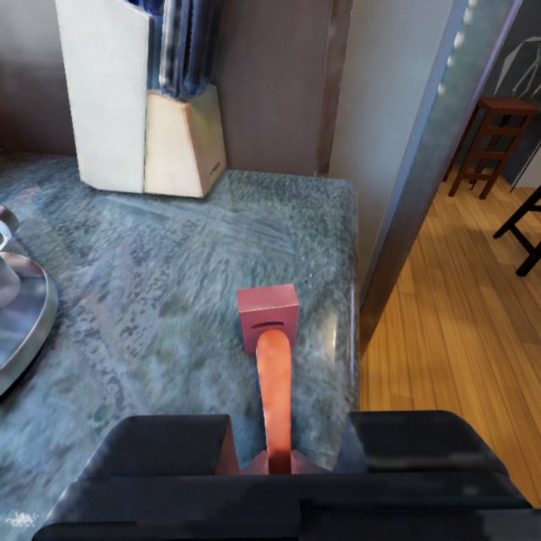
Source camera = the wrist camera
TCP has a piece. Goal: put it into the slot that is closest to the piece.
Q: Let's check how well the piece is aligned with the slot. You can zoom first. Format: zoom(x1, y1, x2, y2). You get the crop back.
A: zoom(190, 280, 350, 440)
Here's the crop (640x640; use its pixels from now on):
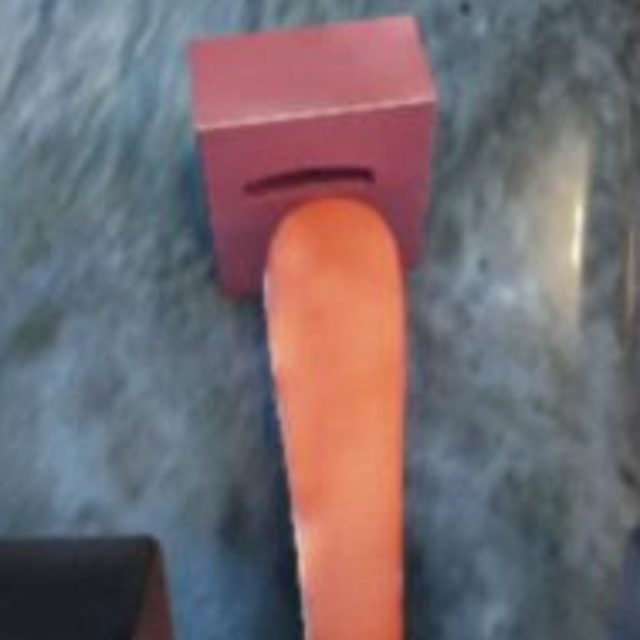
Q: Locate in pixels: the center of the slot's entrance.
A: (308, 182)
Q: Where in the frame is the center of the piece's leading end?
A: (331, 203)
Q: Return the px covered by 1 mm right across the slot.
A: 6.0
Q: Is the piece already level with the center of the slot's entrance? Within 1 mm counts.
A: yes
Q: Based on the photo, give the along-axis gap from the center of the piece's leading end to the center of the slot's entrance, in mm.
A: 0.4
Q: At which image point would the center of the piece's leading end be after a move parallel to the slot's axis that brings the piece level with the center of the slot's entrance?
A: (330, 201)
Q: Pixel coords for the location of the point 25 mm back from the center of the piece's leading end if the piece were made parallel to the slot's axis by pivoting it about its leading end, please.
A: (356, 338)
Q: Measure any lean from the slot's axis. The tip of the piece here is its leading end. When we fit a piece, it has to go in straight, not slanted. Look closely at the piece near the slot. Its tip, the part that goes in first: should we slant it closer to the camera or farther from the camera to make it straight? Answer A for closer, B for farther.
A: B
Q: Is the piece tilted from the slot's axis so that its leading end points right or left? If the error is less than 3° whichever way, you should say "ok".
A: right
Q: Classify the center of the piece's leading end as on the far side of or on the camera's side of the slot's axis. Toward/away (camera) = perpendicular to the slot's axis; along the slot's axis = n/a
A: far side
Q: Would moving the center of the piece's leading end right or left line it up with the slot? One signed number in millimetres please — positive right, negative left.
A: -3.2
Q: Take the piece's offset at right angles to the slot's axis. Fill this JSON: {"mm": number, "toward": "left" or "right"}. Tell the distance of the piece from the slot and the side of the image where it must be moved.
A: {"mm": 3.2, "toward": "left"}
